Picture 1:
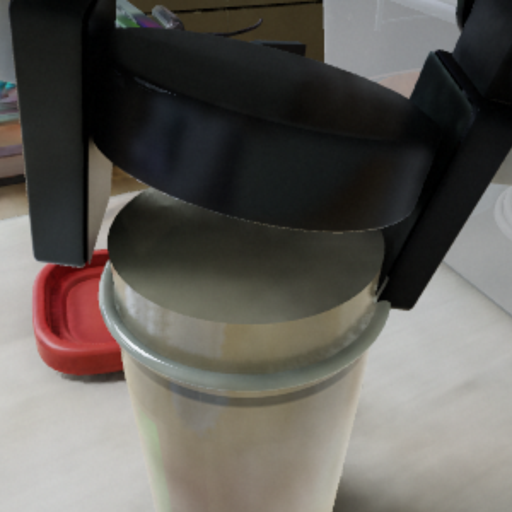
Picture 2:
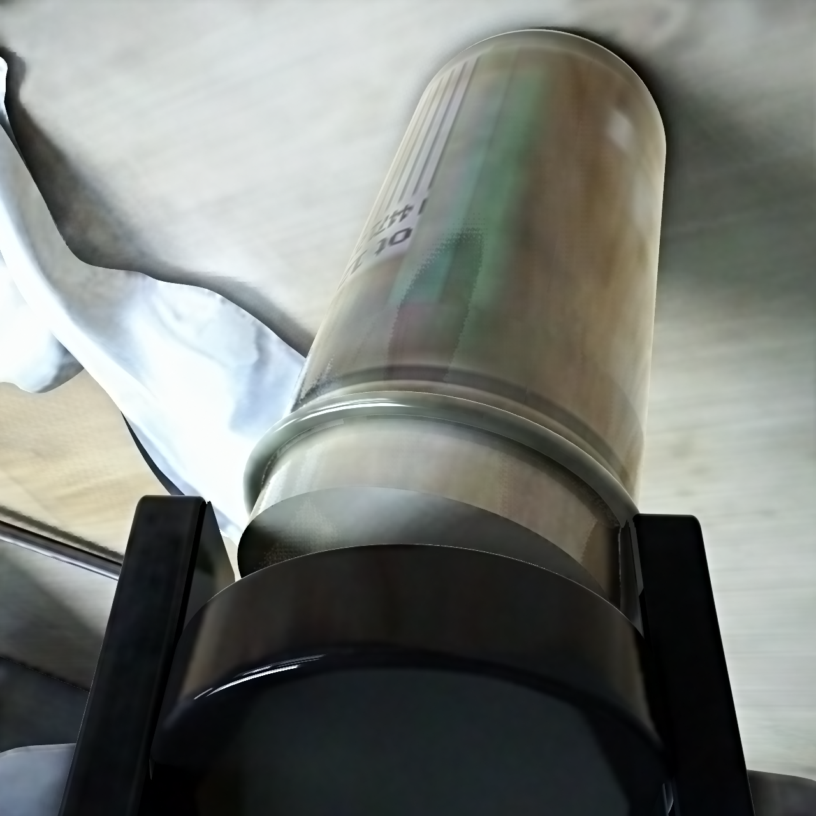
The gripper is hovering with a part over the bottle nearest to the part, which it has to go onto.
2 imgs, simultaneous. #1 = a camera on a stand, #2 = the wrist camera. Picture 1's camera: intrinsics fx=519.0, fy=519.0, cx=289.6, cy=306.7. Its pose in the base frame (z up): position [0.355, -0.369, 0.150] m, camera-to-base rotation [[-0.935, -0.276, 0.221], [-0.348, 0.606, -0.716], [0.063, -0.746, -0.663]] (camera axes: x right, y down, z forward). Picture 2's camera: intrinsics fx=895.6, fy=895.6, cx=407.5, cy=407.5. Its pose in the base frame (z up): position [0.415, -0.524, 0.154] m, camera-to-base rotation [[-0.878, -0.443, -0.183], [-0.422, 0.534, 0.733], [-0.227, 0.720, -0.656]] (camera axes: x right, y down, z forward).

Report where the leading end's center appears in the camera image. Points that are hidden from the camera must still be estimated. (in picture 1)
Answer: [261, 153]
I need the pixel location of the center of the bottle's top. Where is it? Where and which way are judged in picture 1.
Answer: [249, 230]
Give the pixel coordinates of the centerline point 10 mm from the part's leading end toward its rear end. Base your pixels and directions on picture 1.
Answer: [275, 86]
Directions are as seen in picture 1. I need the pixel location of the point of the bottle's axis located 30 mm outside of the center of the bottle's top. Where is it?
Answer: [251, 31]
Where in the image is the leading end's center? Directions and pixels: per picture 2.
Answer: [413, 695]
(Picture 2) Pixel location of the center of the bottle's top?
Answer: [421, 608]
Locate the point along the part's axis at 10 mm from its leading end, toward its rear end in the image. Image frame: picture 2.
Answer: [410, 789]
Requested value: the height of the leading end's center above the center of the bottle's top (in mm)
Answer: 12
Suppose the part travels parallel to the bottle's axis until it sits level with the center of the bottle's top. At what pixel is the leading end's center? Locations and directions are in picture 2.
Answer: [437, 597]
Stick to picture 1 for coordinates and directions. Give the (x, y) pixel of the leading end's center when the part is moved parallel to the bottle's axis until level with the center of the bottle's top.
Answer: [259, 219]
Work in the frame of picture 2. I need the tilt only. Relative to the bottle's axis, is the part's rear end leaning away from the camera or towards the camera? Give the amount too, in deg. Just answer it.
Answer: 7° towards
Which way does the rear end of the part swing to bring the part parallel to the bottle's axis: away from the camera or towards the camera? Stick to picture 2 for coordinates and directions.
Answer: away
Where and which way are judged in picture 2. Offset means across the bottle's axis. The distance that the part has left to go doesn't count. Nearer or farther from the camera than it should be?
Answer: nearer
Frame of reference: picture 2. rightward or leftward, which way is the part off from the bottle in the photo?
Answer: rightward
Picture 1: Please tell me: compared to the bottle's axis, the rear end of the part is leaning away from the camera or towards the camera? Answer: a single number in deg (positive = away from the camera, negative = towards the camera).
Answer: 7
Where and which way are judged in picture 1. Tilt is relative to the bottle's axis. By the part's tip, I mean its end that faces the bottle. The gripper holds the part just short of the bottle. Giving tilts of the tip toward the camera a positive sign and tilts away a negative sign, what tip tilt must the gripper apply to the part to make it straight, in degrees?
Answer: -7°
